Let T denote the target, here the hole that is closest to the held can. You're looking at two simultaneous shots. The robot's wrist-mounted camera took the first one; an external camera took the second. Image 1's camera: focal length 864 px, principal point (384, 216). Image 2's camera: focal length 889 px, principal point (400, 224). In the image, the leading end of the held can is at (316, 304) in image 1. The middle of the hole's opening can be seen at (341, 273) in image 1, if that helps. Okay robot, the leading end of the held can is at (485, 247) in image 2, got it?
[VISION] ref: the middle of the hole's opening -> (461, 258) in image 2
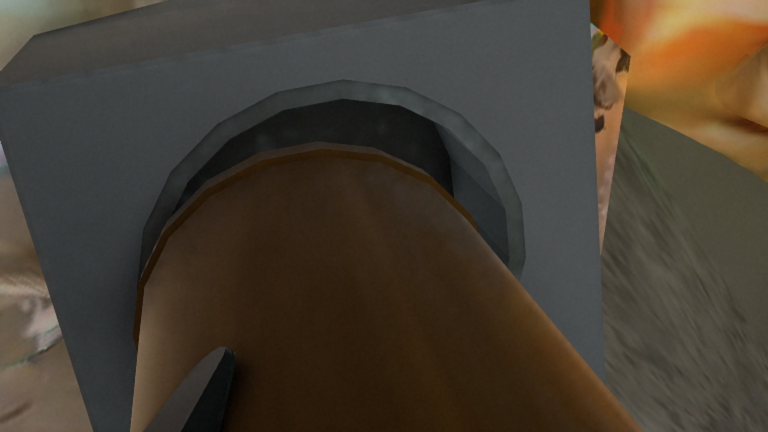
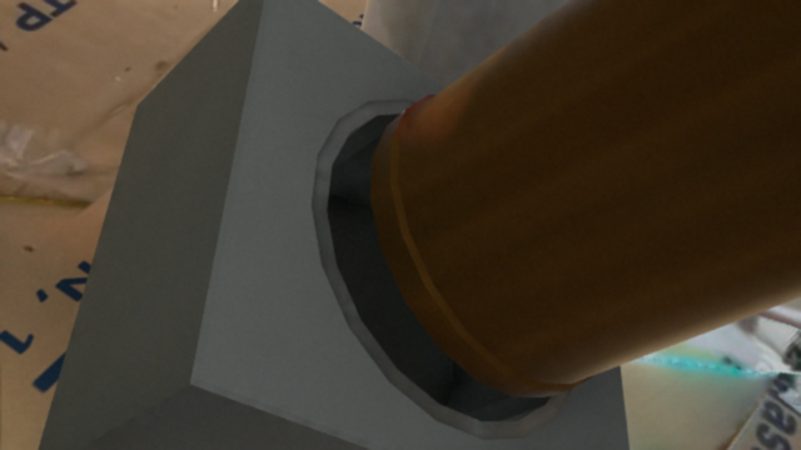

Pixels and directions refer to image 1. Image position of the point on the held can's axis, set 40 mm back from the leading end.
(350, 415)
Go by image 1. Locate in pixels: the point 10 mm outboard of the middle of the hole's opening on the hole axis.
(350, 293)
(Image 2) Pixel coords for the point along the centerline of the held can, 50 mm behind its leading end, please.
(680, 143)
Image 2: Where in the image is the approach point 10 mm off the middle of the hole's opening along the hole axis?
(494, 240)
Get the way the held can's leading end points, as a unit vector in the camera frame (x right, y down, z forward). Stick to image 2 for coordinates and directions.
[-0.68, 0.41, 0.61]
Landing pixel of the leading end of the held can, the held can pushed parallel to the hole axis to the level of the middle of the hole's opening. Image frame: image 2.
(480, 250)
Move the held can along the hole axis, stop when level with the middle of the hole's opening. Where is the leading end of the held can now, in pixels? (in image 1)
(315, 301)
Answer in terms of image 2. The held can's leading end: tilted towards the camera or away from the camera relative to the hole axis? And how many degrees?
Towards, 1°
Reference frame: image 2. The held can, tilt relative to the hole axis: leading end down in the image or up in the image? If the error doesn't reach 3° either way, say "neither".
neither
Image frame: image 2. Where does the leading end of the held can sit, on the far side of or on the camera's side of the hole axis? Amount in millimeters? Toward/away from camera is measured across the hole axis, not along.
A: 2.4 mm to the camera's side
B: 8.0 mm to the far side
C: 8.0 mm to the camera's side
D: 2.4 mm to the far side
B
